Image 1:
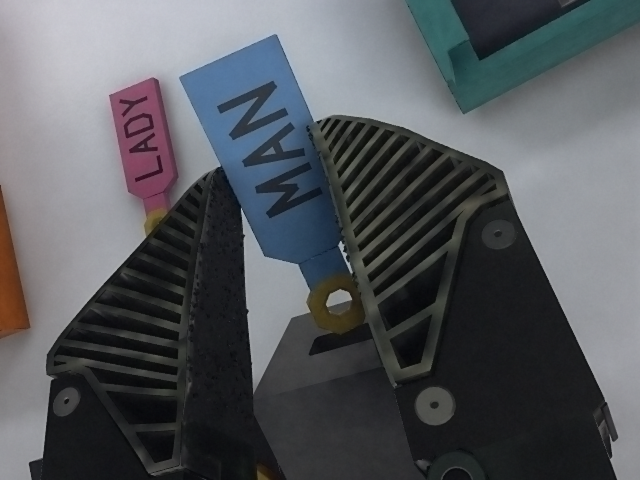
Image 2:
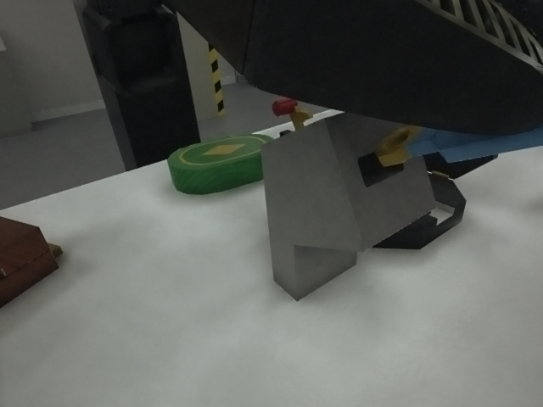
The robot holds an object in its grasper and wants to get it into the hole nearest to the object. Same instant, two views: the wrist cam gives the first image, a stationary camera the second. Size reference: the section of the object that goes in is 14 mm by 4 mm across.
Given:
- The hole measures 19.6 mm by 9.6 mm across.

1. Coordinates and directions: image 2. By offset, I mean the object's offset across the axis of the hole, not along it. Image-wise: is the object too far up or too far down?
Too far up
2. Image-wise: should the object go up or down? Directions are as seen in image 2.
Down
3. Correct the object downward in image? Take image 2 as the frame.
Yes
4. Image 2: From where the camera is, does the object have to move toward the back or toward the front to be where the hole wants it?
back
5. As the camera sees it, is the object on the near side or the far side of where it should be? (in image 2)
the near side
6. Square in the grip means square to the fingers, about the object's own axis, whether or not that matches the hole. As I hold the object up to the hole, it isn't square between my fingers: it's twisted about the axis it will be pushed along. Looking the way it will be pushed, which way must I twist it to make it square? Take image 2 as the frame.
Clockwise
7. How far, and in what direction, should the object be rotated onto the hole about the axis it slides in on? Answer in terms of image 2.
23 degrees clockwise
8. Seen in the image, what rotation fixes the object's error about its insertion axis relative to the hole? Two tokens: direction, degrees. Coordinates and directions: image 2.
clockwise 23
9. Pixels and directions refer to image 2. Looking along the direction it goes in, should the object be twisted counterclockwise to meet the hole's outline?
No.
